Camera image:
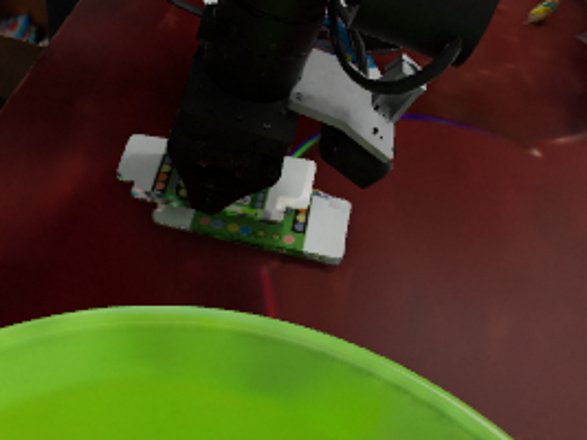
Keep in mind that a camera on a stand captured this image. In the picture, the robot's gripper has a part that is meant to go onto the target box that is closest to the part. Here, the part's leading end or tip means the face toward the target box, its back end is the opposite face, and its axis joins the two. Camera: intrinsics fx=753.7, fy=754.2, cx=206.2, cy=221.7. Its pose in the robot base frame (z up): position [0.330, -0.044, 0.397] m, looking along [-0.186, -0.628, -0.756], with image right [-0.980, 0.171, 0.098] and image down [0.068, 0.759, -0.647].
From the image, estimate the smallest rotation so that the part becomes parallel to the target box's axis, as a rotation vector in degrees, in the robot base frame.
[-1, -4, 0]
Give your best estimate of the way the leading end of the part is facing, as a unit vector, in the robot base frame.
[-0.08, 0.02, -1.00]
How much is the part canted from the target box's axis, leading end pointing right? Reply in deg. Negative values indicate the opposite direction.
5
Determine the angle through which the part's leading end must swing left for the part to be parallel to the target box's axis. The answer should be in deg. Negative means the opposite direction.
5
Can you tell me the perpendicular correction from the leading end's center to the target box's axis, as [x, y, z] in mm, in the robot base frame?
[-27.8, 11.1, 0.0]
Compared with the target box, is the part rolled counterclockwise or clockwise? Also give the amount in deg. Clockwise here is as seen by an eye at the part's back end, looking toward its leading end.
0°
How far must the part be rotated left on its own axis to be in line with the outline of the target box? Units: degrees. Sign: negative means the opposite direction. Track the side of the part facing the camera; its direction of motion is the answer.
0
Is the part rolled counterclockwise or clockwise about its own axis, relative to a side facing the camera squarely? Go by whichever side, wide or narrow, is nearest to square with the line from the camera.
Clockwise
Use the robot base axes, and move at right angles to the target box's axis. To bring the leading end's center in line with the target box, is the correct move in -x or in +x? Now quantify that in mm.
-x, 27.8 mm
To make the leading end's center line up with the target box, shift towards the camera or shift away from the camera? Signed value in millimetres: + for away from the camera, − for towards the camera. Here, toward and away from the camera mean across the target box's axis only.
-1.4
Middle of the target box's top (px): [253, 206]
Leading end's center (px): [214, 178]
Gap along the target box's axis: 18.9 mm
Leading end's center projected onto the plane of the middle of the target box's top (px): [211, 197]
